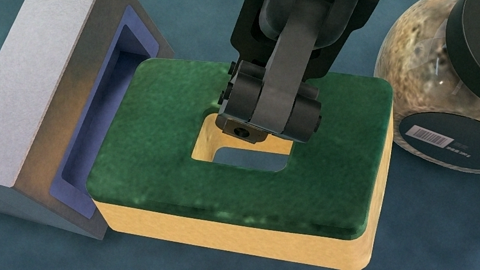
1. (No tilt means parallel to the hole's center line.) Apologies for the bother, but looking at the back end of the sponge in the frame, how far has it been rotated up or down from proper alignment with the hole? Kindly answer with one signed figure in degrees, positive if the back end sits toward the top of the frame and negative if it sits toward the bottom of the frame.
+5°
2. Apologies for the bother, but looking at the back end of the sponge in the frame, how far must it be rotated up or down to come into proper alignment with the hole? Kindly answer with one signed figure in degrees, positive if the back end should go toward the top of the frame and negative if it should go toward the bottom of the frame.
-5°
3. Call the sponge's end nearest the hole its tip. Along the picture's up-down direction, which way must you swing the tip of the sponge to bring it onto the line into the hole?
Upward
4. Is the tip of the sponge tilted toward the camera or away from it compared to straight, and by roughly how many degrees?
Toward the camera, 3°
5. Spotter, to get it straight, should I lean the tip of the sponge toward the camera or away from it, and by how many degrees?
Away from the camera, 3°
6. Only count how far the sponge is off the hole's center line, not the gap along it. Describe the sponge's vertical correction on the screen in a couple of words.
Move it up
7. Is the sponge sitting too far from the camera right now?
No
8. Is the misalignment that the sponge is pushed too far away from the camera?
No
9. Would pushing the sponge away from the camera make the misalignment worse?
No
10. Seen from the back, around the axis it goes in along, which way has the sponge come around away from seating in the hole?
Clockwise
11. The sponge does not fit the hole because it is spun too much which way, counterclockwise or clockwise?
clockwise
